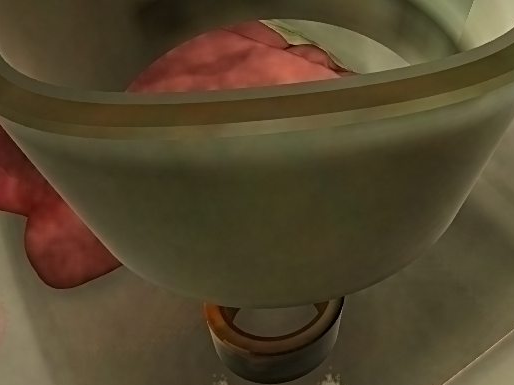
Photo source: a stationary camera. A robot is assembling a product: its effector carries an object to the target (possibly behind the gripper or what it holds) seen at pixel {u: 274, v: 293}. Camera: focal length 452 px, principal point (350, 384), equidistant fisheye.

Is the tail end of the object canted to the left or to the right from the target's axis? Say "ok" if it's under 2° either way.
Left

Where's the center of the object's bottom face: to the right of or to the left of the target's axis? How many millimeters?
0 mm

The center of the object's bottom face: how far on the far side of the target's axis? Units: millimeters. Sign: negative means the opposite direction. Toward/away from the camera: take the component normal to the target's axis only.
0

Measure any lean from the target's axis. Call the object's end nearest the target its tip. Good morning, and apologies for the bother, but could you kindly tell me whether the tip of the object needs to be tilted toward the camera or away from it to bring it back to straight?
Toward
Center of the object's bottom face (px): (270, 118)
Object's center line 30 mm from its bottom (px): (261, 3)
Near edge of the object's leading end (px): (278, 311)
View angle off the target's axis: 34°
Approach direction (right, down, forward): [-0.12, 0.39, 0.91]
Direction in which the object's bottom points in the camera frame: [-0.09, 0.16, 0.98]
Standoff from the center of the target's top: 67 mm
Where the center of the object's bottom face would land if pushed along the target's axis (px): (274, 294)
